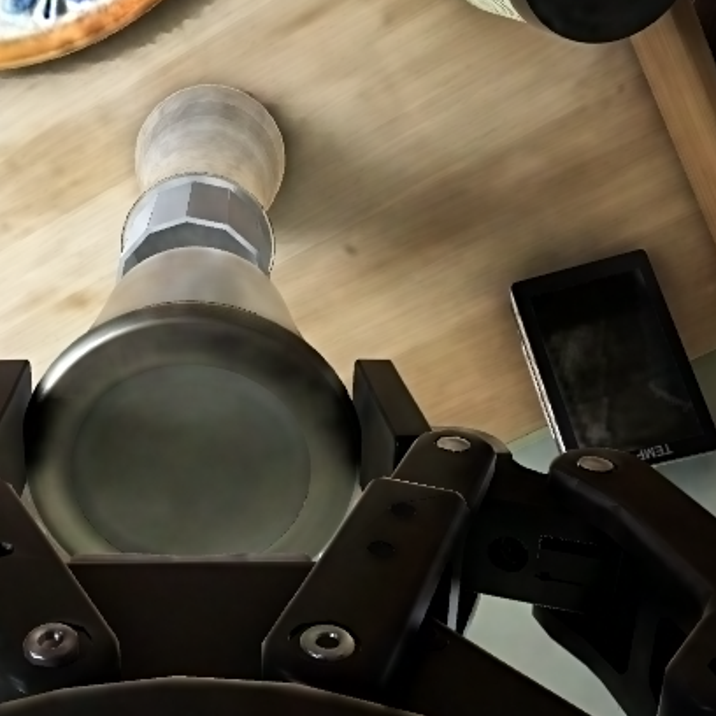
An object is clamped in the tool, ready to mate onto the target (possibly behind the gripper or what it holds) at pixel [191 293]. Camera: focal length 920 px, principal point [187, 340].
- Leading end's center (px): [195, 337]
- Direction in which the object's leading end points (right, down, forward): [0.02, -0.40, 0.91]
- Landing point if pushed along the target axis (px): [199, 307]

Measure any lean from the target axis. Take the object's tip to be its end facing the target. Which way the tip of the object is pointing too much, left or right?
It points too much to the left.

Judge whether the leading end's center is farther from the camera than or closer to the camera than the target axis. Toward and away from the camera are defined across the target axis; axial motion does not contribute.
Farther

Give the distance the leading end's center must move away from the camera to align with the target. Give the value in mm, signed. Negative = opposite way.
-4
